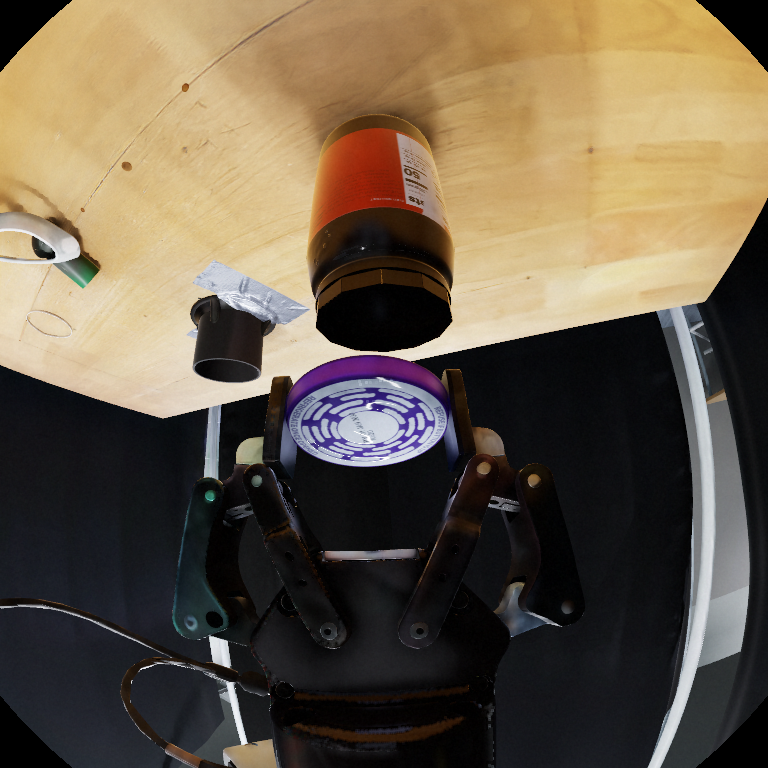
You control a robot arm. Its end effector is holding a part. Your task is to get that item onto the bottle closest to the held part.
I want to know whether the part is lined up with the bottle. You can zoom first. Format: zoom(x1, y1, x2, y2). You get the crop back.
zoom(240, 210, 520, 490)
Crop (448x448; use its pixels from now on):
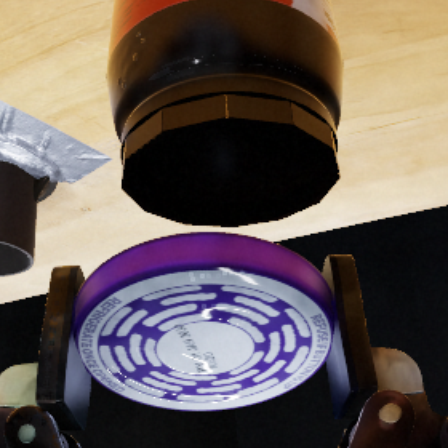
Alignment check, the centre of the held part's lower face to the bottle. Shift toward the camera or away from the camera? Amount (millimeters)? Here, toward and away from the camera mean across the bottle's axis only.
Toward, 6 mm
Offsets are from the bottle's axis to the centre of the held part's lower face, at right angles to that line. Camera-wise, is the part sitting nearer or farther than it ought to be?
farther
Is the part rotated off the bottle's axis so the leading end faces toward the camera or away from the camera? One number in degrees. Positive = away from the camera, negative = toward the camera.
21
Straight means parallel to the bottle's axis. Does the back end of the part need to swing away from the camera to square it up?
Yes
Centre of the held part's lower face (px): (204,323)
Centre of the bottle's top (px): (231,182)
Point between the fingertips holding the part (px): (201,258)
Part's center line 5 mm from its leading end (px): (204,339)
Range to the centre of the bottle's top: 14.8 cm
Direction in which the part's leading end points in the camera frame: [-0.06, -0.76, 0.65]
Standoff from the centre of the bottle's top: 37 mm
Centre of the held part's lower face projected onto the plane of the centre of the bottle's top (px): (200,195)
